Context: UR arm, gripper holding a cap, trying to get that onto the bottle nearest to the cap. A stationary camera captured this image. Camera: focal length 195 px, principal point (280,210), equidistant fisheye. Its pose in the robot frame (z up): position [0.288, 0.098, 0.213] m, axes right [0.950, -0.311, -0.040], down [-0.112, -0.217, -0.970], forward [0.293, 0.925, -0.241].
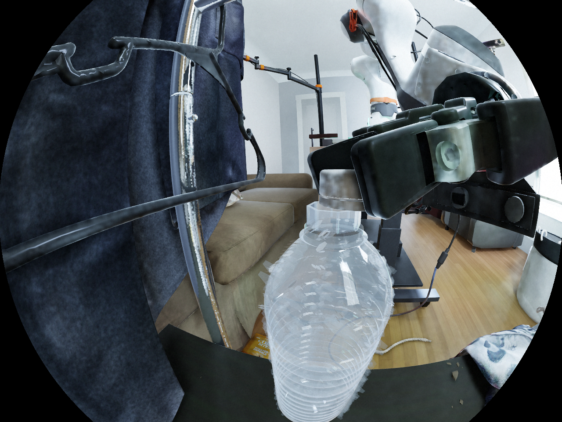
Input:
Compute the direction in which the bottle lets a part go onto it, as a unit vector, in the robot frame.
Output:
[0.00, 0.00, -1.00]

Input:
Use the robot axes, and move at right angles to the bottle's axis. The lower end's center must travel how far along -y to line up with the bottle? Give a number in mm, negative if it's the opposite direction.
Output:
-13

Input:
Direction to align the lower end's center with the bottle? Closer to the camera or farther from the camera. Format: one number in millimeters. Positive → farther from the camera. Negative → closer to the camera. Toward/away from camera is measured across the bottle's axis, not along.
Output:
9

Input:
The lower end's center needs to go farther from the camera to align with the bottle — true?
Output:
Yes

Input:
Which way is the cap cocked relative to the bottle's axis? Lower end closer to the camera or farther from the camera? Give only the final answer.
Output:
Closer

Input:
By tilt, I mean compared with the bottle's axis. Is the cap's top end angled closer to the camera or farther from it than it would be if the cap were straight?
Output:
It's angled farther from the camera.

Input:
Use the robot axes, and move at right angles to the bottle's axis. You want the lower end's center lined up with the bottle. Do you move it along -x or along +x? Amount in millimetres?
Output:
2 mm -x
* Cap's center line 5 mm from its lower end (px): (358,189)
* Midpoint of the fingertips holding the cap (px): (336,181)
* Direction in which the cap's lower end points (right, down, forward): [0.04, 0.98, 0.20]
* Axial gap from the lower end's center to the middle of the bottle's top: 3 mm
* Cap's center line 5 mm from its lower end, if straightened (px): (358,189)
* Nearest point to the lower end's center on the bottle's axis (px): (334,197)
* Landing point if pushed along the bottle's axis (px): (357,211)
